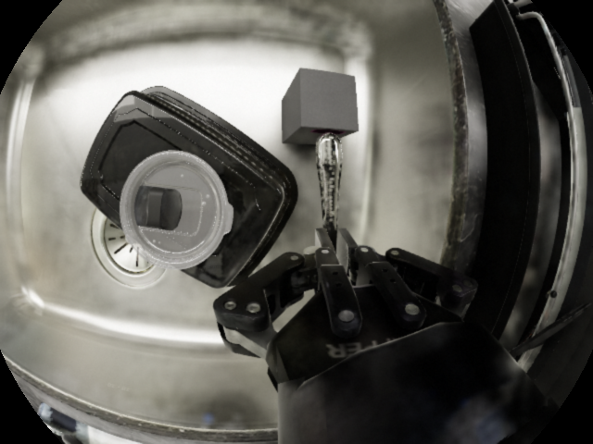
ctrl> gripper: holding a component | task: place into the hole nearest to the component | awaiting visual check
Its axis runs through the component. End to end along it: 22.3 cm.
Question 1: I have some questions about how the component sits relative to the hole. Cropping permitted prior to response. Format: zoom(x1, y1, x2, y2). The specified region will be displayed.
zoom(260, 100, 400, 240)
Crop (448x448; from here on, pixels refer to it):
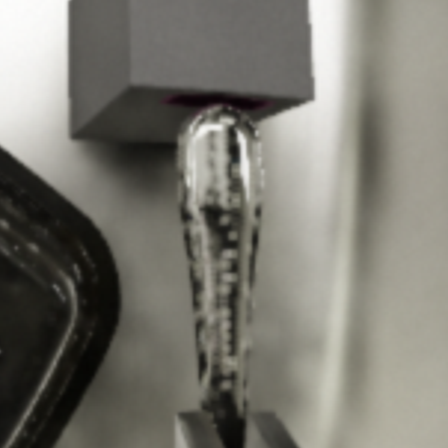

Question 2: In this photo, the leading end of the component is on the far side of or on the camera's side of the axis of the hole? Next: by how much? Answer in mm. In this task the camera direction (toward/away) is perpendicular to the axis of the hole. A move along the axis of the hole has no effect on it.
Hard to tell from this view: probably between 14.0 mm to the camera's side and 1.0 mm to the far side. I'd look again from closer, or from another side.

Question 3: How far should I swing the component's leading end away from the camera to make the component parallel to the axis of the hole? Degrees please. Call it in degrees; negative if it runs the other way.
0

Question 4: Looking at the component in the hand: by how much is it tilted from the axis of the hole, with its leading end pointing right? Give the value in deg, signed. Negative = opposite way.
-1
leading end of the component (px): [218, 105]
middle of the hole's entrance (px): [218, 102]
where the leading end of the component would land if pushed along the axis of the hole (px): [218, 98]
